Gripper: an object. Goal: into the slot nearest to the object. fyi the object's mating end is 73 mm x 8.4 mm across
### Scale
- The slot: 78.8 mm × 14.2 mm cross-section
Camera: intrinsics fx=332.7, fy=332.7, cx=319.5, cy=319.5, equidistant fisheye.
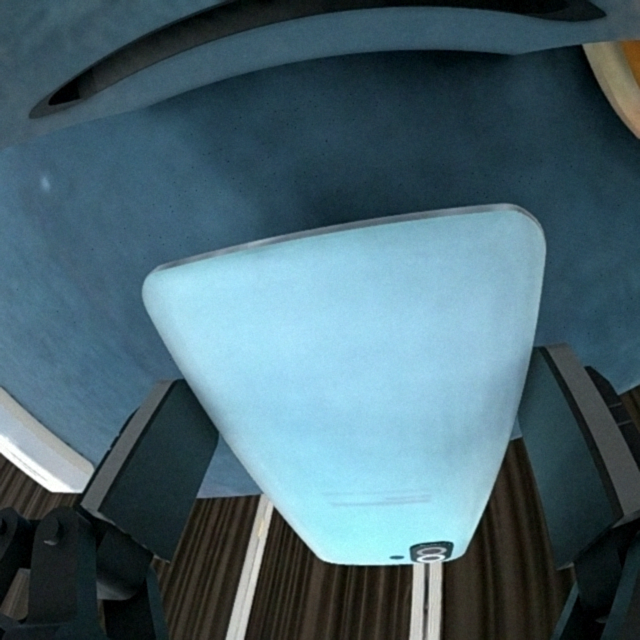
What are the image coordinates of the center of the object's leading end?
(309, 230)
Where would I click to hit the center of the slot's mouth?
(266, 10)
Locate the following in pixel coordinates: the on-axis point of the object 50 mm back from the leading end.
(364, 437)
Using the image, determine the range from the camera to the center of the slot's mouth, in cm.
4.9 cm
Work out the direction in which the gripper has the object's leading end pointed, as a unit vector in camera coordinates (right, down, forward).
[-0.24, -0.82, -0.52]
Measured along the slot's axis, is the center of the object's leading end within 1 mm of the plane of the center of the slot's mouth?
no
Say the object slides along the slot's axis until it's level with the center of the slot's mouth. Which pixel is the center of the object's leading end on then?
(269, 10)
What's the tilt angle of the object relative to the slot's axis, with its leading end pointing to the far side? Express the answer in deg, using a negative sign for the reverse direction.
4.9
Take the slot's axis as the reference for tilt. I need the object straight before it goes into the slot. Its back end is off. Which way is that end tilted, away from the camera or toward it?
Toward the camera.
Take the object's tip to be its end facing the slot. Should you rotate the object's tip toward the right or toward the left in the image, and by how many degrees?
Toward the right, 4.8°
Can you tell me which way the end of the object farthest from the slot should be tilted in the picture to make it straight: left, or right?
Left
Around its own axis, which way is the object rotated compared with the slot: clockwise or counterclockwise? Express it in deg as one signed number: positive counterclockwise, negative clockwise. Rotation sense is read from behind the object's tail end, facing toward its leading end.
-0.7
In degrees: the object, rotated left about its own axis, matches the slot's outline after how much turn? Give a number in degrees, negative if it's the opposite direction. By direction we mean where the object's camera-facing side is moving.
0.7
